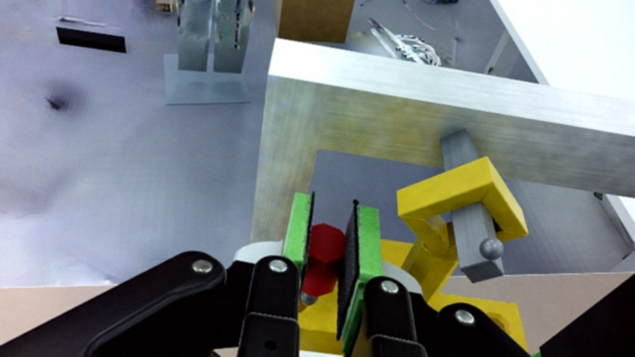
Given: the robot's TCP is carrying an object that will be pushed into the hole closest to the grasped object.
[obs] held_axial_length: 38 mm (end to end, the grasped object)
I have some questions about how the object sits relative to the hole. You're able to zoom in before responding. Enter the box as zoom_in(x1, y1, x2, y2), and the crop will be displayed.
zoom_in(250, 240, 360, 350)
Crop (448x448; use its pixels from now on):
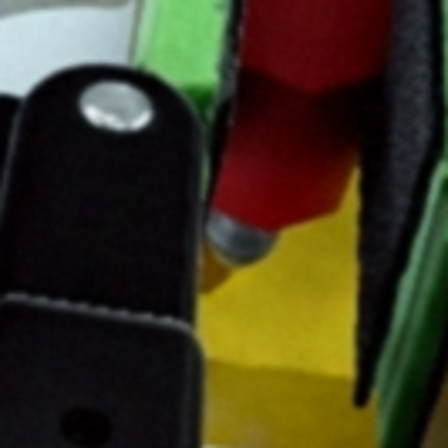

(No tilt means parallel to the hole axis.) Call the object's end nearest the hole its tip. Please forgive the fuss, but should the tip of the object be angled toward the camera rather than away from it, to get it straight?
No

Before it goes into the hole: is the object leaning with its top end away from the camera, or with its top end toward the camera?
away

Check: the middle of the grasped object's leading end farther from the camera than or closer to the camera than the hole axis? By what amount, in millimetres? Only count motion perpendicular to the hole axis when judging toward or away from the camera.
4.1 mm closer

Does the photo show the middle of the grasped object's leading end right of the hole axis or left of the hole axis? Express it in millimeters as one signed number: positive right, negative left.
+4.0

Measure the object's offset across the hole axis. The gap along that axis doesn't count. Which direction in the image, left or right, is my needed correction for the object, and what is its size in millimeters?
Left, 4.0 mm

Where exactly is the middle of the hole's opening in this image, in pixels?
(195, 244)

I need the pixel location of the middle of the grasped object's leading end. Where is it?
(235, 253)

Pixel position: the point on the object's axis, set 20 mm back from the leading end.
(270, 133)

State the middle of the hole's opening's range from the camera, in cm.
20.5 cm

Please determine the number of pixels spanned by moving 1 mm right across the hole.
10.1

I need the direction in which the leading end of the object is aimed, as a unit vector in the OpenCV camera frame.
[-0.17, 0.71, 0.69]

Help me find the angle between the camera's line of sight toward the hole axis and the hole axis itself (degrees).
28

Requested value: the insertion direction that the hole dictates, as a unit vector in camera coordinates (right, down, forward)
[-0.16, 0.65, 0.74]

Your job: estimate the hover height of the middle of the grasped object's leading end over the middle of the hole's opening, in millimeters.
8.2

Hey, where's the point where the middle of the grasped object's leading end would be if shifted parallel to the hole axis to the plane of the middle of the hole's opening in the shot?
(222, 292)

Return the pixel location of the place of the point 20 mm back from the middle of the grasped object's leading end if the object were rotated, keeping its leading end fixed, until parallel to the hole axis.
(268, 148)
